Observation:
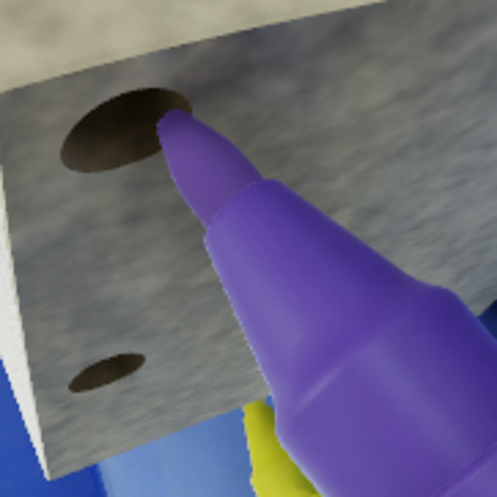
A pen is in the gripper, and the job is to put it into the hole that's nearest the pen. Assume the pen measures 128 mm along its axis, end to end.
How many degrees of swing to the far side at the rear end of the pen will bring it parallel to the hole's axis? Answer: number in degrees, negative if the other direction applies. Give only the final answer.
-1

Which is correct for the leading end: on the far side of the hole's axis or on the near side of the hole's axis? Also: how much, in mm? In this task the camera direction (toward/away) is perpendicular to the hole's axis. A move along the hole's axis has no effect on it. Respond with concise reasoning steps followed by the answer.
Leading end at (165, 114), hole at (126, 132)
Gap along the axis ≈ 0.2 mm
Pushed straight in, it lands at (163, 111)
Its miss has a component of 4.3 px to the near side
Scale that way ≈ 8.01 px/mm
Offset = 4.3 / 8.01 = 0.5 mm
Final answer: 0.5 mm to the near side

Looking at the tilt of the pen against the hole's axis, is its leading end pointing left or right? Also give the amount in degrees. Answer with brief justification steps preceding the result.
Leading end at (165, 114)
20 mm back along its center line: (373, 369)
If it were straight, that would be at (297, 415)
The difference has a component of 88.8 px right
At about 18.24 px/mm, that's 88.8 / 18.24 = 4.9 mm
Its rear end leans asin(4.9 / 20) = 14° that way, so its leading end points left
Final answer: 14° left

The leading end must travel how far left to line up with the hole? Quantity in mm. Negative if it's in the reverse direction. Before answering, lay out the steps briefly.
Leading end at (165, 114), hole at (126, 132)
Gap along the axis ≈ 0.2 mm
Pushed straight in, it lands at (163, 111)
Its miss has a component of 42.1 px right
Scale that way ≈ 16.54 px/mm
Offset = 42.1 / 16.54 = 2.5 mm
Final answer: 2.5
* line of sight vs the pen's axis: 63°
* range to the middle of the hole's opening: 6.2 cm
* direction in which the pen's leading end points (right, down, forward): [-0.65, -0.76, 0.10]
